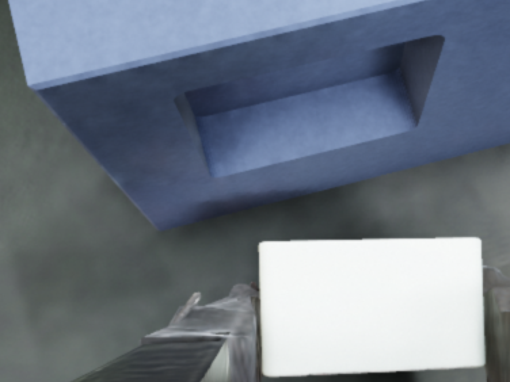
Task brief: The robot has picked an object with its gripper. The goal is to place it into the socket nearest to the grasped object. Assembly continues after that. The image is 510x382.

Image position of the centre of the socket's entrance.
x=313, y=115
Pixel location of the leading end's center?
x=360, y=248
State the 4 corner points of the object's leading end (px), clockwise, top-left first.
x=258, y=240, x=485, y=236, x=438, y=253, x=260, y=257
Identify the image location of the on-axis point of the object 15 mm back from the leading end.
x=363, y=329
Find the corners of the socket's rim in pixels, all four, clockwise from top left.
x=171, y=95, x=448, y=29, x=416, y=129, x=211, y=180
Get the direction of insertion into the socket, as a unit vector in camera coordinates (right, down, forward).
[-0.27, -0.95, 0.14]
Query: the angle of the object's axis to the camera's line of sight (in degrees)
85.5
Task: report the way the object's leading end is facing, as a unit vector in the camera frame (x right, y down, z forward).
[-0.03, -1.00, 0.04]
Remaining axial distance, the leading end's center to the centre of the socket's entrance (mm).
23.2 mm
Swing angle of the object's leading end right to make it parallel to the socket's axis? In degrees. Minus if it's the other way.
-13.8
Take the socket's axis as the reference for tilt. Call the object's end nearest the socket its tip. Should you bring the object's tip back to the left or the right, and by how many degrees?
The left, 13.8°
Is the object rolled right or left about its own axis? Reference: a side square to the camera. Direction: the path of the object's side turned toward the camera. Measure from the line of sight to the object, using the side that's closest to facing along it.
right
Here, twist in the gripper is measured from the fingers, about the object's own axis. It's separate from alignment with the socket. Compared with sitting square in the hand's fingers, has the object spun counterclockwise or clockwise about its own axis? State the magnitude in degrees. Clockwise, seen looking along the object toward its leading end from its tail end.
3.8° clockwise
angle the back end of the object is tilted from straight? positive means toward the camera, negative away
-6.0°
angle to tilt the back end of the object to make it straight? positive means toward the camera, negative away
+6.0°
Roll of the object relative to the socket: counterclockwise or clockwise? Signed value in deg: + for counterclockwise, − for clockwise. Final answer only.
-2.8
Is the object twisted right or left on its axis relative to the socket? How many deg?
2.8° right
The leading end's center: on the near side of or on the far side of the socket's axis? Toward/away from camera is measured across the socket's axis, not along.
far side
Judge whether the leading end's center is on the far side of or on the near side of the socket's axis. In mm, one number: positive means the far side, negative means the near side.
10.5
